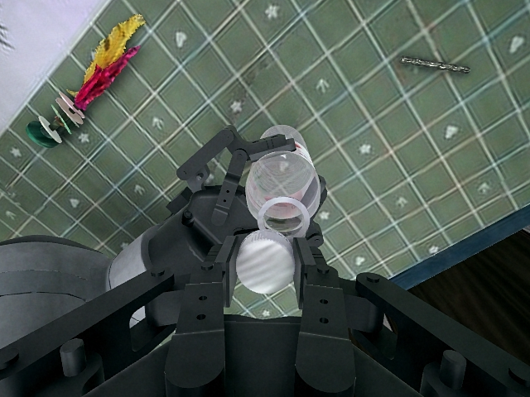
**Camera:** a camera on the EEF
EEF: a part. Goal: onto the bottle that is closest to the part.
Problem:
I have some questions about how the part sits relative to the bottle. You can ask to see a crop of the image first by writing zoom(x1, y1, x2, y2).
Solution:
zoom(190, 150, 340, 300)
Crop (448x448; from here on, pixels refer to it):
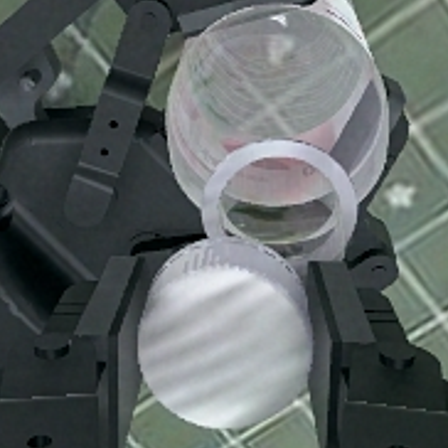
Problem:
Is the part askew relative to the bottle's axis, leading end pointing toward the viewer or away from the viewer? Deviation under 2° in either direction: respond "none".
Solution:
Away
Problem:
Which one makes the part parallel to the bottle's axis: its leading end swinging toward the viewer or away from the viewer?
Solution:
Toward
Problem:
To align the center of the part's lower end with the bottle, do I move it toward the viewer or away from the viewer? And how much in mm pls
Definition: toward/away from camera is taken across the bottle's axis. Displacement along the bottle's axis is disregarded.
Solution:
Toward, 10.4 mm
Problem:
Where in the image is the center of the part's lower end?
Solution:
[226, 314]
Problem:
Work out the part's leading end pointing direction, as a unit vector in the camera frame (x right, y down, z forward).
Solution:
[0.03, -0.20, 0.98]
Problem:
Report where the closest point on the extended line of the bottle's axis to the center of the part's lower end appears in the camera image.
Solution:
[281, 269]
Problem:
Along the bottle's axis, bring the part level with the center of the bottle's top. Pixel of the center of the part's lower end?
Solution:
[231, 253]
